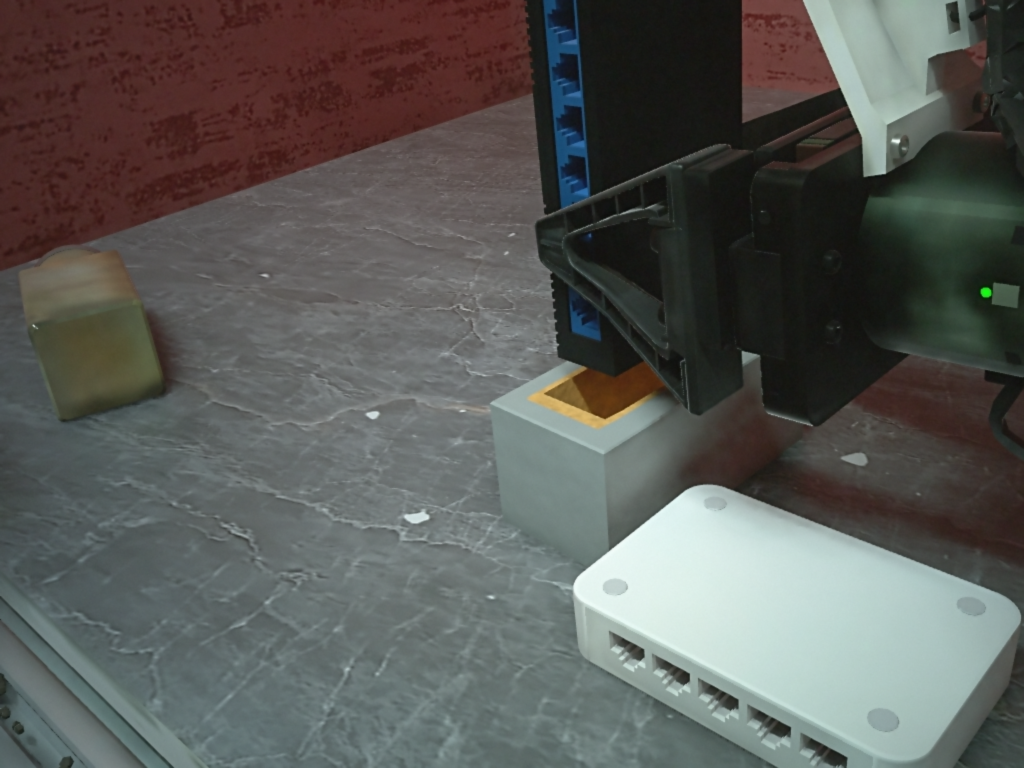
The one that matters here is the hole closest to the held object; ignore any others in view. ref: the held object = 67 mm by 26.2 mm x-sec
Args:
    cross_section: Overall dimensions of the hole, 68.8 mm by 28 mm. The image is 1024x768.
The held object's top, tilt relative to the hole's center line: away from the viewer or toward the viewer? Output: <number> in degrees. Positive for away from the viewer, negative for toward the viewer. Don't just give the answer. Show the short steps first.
If it were straight, the held object would be seen about 64° from end-on
It's seen about 65° from end-on
Its top leans 65 - 64 = 1° away from the viewer, so its lower end points toward the viewer
So: 1

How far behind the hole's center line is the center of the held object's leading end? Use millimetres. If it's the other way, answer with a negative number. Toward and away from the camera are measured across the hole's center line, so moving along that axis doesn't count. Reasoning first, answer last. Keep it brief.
Lower end at (652, 330), hole at (643, 366)
Gap along the axis ≈ 9.6 mm
Pushed straight in, it lands at (653, 355)
Its miss has a component of 10.2 px away from the viewer
Scale that way ≈ 1.35 px/mm
Offset = 10.2 / 1.35 = 7.6 mm
So: 7.6

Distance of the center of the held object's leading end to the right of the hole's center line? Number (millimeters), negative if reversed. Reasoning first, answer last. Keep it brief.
Lower end at (652, 330), hole at (643, 366)
Gap along the axis ≈ 9.6 mm
Pushed straight in, it lands at (653, 355)
Its miss has a component of 10.1 px to the right
Scale that way ≈ 2.97 px/mm
Offset = 10.1 / 2.97 = 3.4 mm
So: 3.4

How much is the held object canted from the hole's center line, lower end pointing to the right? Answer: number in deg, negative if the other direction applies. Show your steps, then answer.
Lower end at (652, 330)
50 mm back along its center line: (645, 186)
If it were straight, that would be at (648, 187)
The difference has a component of 3.0 px to the left
At about 3.19 px/mm, that's 3.0 / 3.19 = 0.9 mm
Its top leans asin(0.9 / 50) = 1° that way, so its lower end points to the right
So: 1
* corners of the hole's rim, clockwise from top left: (542, 393), (674, 320), (738, 340), (606, 420)
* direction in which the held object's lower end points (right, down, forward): [0.11, 0.88, 0.45]
